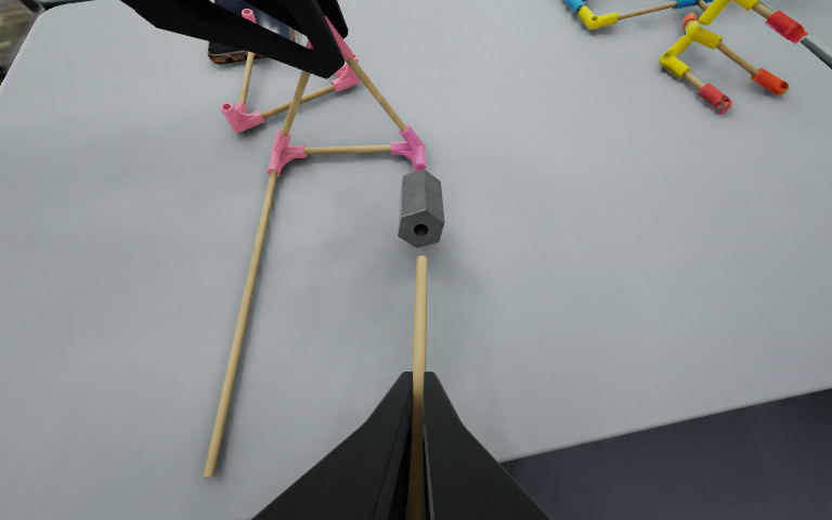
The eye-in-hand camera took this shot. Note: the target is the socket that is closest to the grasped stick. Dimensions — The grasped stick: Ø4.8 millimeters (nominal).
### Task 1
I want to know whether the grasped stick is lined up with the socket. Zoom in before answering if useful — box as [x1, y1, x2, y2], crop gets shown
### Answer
[350, 180, 490, 320]
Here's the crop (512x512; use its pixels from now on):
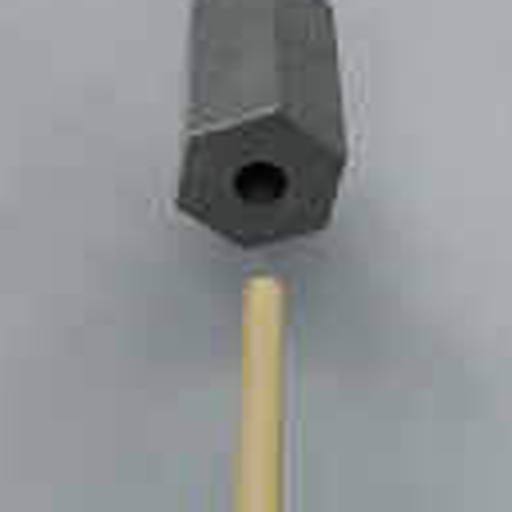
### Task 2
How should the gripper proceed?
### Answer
Move the grasped stick 3.1 mm closer to the camera. Then push it straight in.
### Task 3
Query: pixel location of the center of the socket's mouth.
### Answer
(260, 183)
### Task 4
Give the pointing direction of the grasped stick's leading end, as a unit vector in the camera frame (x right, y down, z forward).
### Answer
[0.03, -0.68, 0.73]
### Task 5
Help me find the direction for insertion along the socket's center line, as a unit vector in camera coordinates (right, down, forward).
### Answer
[0.00, -0.68, 0.73]
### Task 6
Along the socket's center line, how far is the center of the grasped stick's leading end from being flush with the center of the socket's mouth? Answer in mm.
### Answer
16.5 mm
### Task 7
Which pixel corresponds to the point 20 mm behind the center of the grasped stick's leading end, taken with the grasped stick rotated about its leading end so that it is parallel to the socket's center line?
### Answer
(267, 415)
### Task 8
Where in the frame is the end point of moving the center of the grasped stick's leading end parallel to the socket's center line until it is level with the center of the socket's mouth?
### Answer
(262, 203)
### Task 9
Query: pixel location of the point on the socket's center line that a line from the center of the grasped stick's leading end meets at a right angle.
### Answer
(261, 270)
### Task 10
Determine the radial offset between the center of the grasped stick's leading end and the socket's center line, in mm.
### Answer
3.1
